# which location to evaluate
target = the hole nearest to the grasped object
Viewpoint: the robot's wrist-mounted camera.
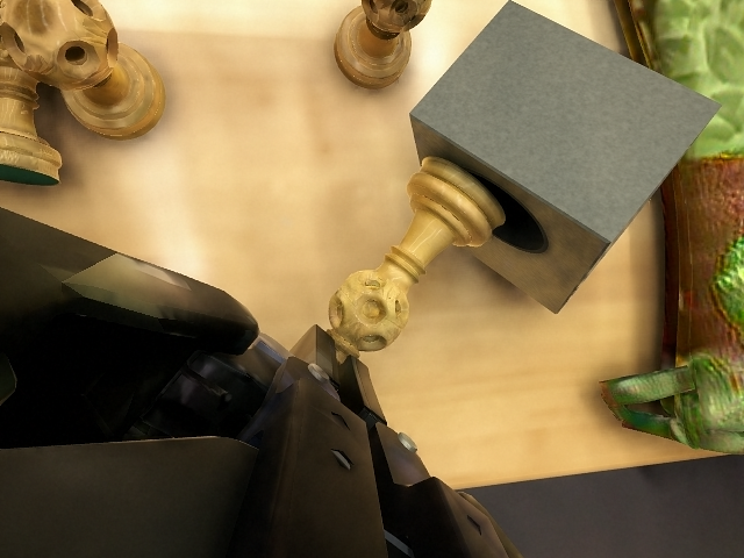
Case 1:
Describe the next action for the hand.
Shift the grasped object 10.1 mm right. Then push it straight in.
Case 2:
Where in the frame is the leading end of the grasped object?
(462, 192)
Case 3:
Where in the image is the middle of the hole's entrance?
(493, 211)
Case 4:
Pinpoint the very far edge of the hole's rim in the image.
(480, 224)
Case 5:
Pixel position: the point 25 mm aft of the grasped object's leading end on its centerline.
(407, 260)
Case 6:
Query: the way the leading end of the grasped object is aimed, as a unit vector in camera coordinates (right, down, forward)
[0.63, -0.77, 0.10]
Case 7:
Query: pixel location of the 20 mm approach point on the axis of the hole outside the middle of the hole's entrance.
(447, 265)
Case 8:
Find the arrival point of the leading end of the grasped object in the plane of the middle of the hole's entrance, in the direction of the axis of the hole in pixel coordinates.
(464, 189)
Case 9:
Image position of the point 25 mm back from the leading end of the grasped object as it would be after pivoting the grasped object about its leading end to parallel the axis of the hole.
(405, 259)
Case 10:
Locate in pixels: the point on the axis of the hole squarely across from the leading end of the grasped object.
(491, 214)
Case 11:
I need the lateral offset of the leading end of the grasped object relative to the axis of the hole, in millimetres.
10.2
